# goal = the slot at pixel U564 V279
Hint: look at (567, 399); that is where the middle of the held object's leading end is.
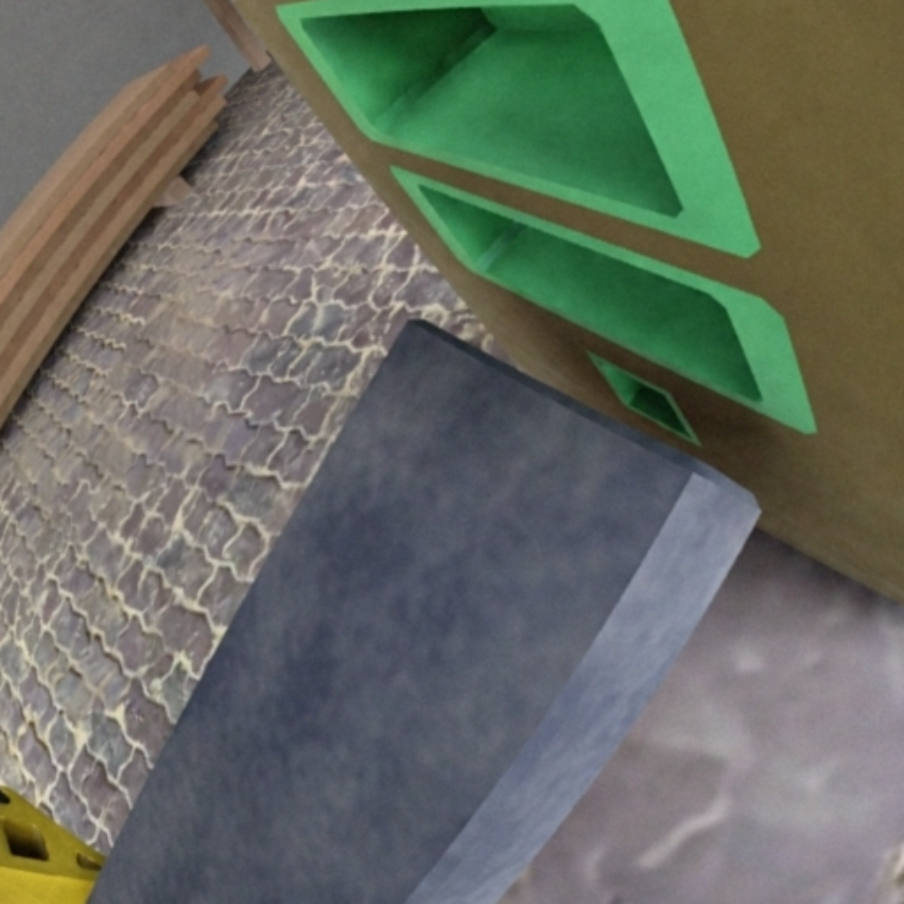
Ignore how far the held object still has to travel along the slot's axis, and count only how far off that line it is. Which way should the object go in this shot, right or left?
It should go left.

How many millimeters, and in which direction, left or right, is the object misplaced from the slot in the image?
11 mm, right

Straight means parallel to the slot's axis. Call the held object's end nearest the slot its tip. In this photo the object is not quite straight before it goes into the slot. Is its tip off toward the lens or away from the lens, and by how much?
Toward the lens, 6.3°

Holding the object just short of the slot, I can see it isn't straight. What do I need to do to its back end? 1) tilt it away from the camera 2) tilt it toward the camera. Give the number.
2

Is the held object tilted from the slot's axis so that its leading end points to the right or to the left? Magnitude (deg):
left, 10.1°

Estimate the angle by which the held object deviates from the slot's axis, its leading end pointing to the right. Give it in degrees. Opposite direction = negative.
-10.1

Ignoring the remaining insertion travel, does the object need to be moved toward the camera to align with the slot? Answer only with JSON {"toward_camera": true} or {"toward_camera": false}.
{"toward_camera": true}

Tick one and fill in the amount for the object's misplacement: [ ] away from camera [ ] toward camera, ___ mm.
Away from camera, 5 mm

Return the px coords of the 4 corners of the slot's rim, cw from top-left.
(413, 181), (722, 298), (766, 407), (479, 269)

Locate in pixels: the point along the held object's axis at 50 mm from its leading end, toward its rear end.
(390, 690)

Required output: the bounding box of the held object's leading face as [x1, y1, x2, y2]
[407, 309, 770, 503]

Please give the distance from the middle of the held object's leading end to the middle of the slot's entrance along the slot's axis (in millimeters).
11 mm

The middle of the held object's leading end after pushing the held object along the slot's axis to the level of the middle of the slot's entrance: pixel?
(618, 337)

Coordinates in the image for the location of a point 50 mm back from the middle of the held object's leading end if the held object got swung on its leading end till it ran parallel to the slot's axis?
(330, 666)

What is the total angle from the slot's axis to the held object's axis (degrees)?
11.9°
